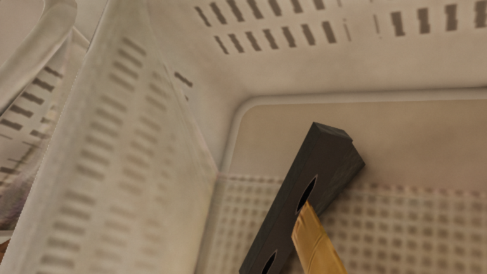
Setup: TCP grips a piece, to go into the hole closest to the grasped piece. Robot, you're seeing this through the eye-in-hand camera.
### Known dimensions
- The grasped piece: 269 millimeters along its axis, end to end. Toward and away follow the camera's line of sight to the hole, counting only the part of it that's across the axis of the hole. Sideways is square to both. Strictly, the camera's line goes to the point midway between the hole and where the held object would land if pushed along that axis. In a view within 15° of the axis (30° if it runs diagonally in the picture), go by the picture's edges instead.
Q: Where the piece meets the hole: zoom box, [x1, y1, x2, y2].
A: [210, 94, 390, 274]
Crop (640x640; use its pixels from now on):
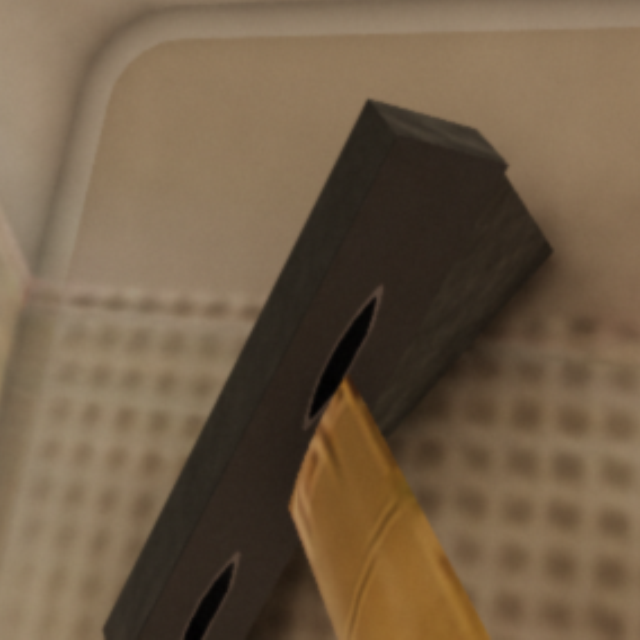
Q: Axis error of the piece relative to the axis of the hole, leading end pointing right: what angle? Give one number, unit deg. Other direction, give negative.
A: 1
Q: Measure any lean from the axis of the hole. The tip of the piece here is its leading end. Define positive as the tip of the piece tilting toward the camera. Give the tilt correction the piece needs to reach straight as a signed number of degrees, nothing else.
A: 13
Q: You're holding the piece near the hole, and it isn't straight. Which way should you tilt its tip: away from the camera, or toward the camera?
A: toward
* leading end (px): (318, 441)
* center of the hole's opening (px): (341, 359)
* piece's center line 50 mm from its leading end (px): (383, 589)
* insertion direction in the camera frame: [-0.21, -0.48, 0.85]
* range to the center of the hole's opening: 31.5 cm
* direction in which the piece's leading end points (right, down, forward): [-0.09, -0.31, 0.95]
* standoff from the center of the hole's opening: 22 mm
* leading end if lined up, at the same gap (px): (377, 422)
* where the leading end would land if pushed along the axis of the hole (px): (285, 377)
